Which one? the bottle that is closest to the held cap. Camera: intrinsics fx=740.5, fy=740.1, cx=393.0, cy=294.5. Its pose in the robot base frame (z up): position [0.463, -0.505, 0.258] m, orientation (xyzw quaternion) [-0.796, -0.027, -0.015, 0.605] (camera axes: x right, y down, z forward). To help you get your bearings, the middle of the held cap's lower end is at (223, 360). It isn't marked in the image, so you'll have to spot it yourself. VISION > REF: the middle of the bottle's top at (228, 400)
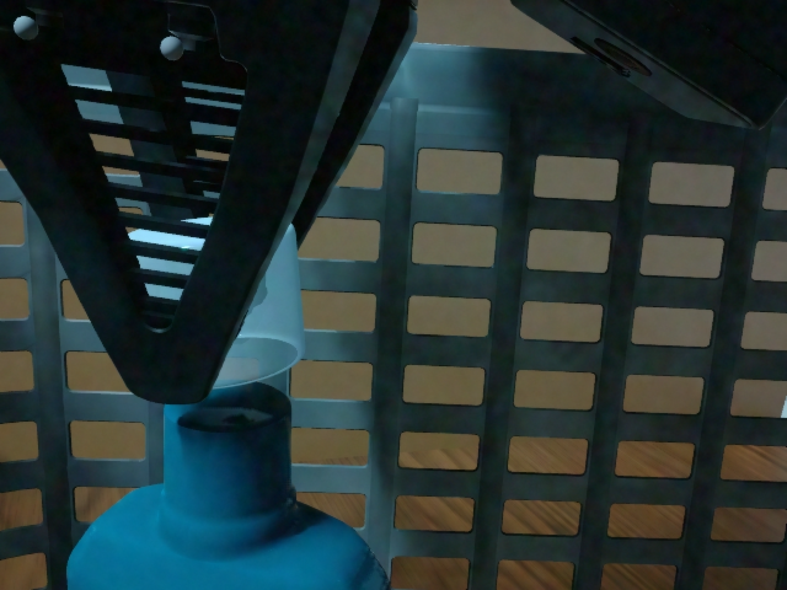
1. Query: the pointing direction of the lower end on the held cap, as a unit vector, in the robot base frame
[0.12, -0.01, -0.99]
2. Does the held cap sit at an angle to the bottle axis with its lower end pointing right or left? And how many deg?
6° right
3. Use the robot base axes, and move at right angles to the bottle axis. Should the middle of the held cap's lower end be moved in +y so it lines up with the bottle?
Yes
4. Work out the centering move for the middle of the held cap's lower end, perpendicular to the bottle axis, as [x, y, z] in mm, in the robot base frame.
[0.5, 1.9, 0.0]
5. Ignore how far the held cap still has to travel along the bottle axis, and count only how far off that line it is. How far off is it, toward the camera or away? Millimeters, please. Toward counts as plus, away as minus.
+1.7 mm
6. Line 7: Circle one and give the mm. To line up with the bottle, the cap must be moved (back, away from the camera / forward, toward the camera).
Back, away from the camera, 1.7 mm
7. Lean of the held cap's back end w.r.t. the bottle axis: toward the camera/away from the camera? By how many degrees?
2° away
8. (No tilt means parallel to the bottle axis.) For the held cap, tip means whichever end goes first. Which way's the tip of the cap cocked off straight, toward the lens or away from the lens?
Toward
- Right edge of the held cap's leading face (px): (305, 350)
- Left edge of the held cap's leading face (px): (138, 371)
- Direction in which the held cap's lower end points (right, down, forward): [0.06, 0.97, 0.25]
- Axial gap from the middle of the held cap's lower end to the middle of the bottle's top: 9.5 mm
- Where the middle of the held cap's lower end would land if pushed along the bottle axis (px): (224, 403)
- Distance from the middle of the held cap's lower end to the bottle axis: 1.9 mm
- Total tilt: 7°
